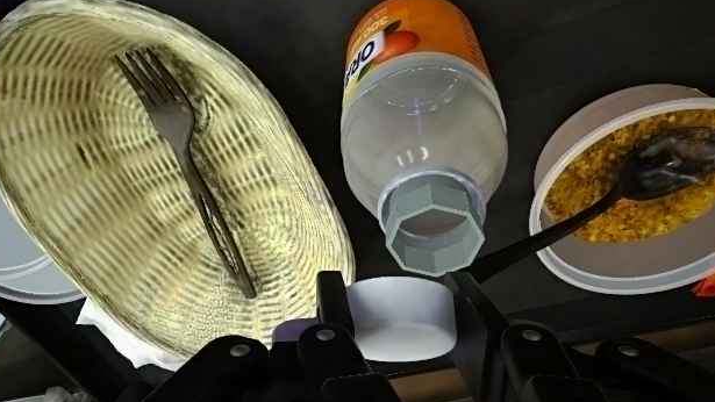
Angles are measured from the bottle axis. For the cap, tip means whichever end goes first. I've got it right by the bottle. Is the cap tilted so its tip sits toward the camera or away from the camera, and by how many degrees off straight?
Tip toward the camera, 21°
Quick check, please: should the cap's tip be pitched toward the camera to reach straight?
No
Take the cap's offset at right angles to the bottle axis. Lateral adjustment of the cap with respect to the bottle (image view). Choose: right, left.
Right
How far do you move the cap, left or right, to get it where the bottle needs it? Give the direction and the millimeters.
13 mm right
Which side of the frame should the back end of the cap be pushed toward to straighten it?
Right
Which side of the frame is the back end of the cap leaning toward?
Left
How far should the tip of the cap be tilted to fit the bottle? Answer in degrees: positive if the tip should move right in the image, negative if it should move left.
-3°
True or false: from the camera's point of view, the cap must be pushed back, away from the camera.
False
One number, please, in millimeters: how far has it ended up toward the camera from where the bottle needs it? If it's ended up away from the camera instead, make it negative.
-9 mm
